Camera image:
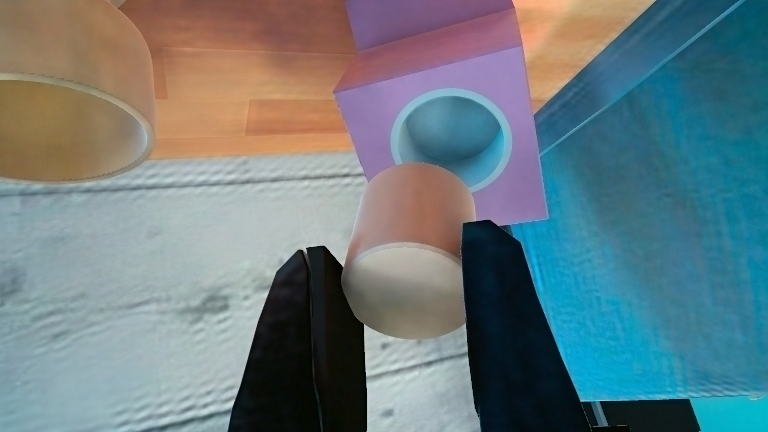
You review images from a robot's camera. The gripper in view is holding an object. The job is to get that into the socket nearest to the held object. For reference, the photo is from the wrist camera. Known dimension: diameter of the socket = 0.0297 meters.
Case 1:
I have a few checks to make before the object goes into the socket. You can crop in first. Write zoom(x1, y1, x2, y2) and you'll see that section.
zoom(200, 0, 560, 360)
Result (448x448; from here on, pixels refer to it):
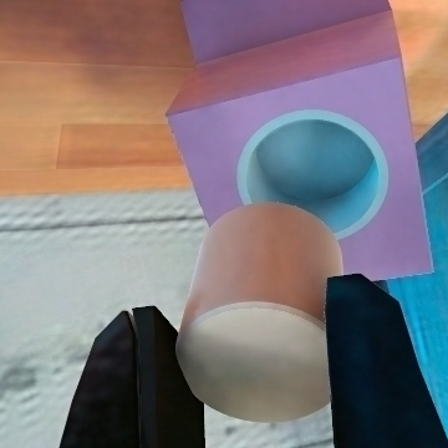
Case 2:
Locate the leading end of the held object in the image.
[269, 263]
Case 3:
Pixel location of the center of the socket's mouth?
[311, 181]
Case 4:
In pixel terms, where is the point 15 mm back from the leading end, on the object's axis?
[265, 313]
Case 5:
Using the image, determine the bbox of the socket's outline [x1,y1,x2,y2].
[245, 119, 378, 236]
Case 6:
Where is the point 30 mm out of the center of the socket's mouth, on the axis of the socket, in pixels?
[302, 259]
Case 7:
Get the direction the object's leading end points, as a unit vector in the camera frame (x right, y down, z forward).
[0.11, -0.61, 0.79]
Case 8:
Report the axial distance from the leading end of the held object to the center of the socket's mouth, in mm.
24
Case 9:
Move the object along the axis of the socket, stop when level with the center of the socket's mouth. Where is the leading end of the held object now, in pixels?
[280, 202]
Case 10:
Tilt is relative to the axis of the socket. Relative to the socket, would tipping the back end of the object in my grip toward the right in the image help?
No
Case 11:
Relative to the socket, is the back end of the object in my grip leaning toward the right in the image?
Yes
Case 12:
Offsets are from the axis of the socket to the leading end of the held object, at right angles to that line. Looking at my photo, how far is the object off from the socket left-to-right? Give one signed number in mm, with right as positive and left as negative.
-6 mm
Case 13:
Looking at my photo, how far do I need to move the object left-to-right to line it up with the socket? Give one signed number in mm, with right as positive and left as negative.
+6 mm
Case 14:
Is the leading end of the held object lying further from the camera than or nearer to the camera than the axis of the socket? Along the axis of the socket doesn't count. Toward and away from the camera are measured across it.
further
